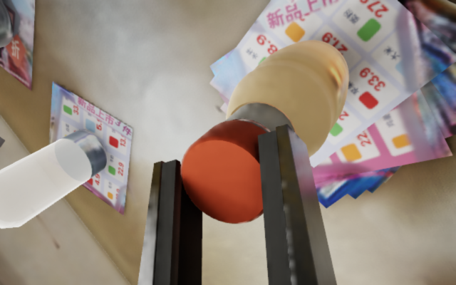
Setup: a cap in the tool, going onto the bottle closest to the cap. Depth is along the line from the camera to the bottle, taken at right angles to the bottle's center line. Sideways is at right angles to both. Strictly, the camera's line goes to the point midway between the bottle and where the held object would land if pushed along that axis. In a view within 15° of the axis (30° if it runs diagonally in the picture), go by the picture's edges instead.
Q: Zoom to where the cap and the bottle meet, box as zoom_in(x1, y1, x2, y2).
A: zoom_in(160, 80, 310, 230)
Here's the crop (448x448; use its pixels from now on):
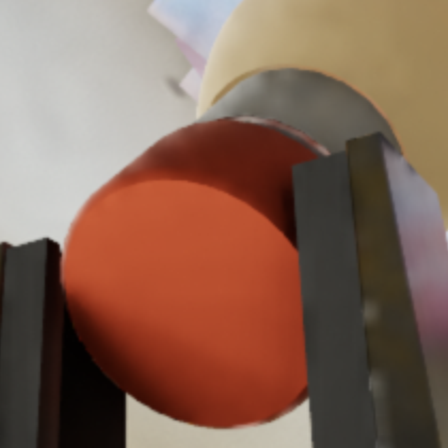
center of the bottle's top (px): [260, 217]
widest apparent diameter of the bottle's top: 234 px
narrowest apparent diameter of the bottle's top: 185 px
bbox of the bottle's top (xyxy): [157, 108, 373, 316]
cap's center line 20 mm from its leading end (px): [187, 308]
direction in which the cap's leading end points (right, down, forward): [0.36, -0.37, 0.86]
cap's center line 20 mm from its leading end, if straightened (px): [178, 317]
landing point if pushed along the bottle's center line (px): [254, 226]

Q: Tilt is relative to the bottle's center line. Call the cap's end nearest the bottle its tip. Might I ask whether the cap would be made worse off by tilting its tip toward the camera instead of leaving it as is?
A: No

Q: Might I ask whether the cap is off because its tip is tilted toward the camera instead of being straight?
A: No

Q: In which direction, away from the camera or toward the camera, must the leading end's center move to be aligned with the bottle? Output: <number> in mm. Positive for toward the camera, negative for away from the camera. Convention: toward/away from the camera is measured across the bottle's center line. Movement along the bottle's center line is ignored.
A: 2.2

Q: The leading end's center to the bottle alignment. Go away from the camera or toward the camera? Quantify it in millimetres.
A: toward, 2.2 mm
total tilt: 6°
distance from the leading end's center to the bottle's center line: 2.2 mm
